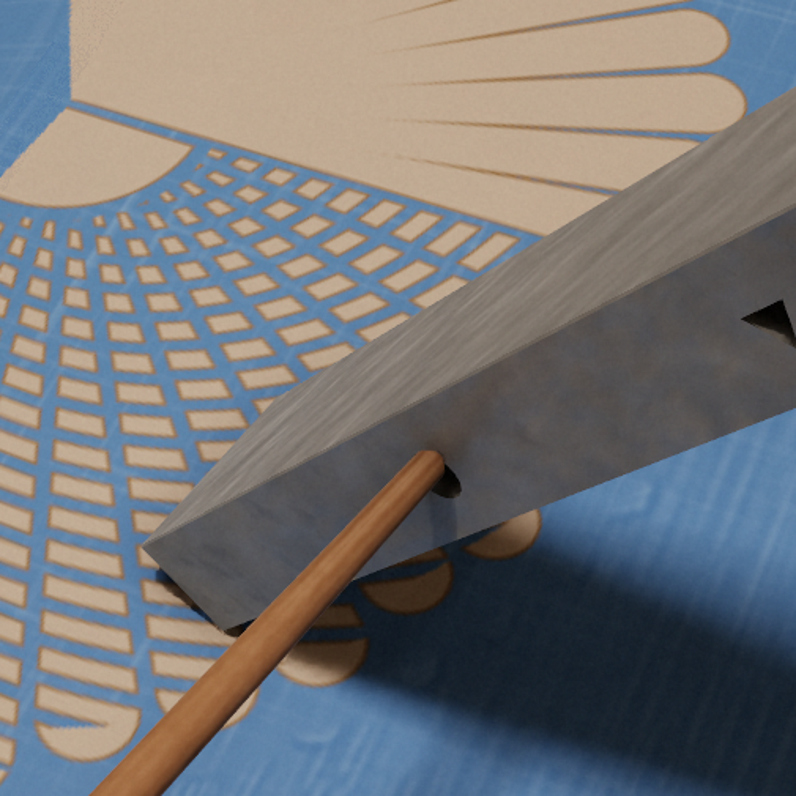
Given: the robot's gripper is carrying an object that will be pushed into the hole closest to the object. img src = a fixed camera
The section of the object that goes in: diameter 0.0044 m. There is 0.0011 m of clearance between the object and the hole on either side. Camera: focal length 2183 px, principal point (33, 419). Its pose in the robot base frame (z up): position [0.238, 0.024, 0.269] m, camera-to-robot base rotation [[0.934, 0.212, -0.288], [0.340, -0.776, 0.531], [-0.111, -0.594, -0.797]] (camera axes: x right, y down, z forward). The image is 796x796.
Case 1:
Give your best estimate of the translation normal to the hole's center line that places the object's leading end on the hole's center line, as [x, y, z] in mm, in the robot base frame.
[0.0, 0.0, -3.7]
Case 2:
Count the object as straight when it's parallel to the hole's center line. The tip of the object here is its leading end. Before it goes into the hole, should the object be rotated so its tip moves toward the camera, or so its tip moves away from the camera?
It should be rotated so its tip moves toward the camera.
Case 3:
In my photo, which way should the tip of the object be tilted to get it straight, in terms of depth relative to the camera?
Toward the camera
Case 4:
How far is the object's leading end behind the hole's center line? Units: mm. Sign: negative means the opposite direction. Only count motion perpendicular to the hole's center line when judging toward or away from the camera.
-3.5
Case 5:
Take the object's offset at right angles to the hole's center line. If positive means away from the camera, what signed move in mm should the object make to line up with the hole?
+3.5 mm
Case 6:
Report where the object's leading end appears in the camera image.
(435, 458)
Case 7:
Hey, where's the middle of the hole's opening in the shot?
(435, 475)
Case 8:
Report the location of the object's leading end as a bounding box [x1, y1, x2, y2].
[421, 444, 450, 471]
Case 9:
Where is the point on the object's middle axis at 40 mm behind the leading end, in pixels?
(211, 701)
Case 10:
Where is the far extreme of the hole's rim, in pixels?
(425, 487)
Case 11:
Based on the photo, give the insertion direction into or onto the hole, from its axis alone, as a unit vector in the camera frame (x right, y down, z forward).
[0.64, -0.66, 0.40]
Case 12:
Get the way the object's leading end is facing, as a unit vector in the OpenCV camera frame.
[0.65, -0.61, 0.46]
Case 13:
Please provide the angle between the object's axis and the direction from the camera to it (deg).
56 degrees
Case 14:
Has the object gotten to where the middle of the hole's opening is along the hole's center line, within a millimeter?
yes
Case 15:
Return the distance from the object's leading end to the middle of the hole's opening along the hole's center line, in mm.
0.3 mm
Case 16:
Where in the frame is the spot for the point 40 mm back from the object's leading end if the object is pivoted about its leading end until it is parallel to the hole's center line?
(213, 718)
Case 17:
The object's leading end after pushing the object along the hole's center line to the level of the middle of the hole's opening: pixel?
(437, 456)
